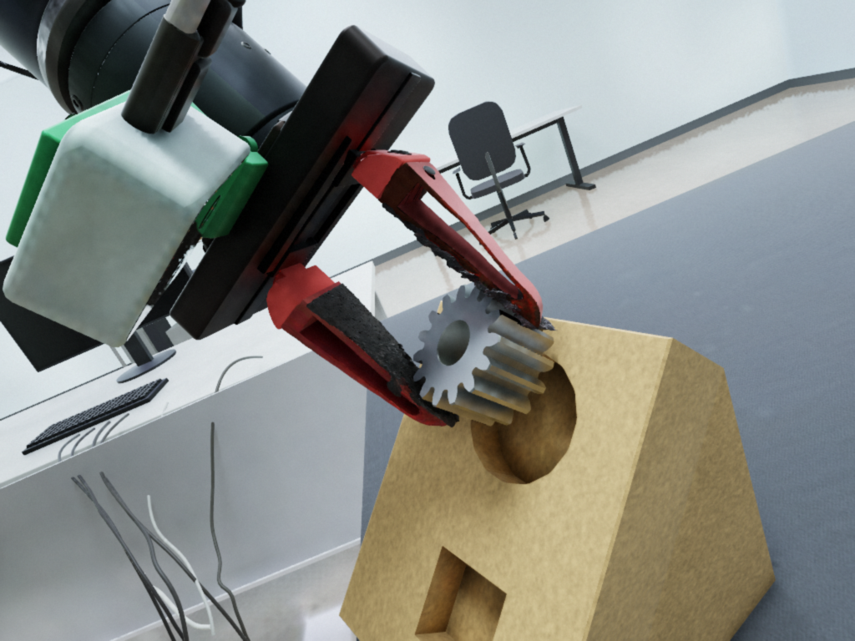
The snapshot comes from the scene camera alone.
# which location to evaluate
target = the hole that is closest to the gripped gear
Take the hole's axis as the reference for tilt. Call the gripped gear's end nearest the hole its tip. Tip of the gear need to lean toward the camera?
No
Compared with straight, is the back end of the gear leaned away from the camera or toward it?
Away from the camera
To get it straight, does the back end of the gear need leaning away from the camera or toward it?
Toward the camera
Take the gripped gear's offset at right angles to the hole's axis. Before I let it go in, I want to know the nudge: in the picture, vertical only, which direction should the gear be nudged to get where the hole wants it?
Down
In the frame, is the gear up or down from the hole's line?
It's up from the line in the frame.
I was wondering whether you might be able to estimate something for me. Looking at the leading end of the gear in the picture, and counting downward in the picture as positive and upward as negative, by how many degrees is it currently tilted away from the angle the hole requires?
+3.2°
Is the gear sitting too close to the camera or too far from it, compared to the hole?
Too far
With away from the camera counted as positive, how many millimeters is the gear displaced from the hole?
8.7 mm
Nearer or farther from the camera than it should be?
farther
